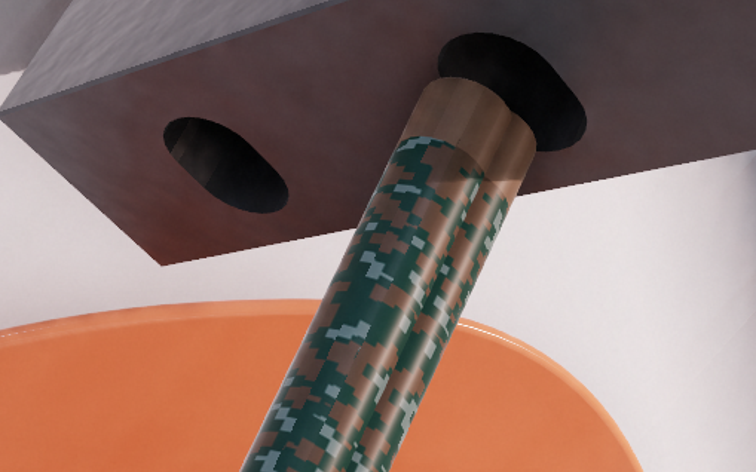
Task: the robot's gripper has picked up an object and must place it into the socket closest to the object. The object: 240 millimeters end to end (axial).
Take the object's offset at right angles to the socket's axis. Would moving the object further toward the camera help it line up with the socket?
Yes
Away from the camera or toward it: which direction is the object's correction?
Toward the camera.
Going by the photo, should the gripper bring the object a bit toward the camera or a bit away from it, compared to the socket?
A bit toward the camera, 3.5 mm.
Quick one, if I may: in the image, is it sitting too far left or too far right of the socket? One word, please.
left
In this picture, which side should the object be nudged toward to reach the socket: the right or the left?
It should be nudged toward the right.
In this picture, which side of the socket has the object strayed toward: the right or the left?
It has strayed toward the left.
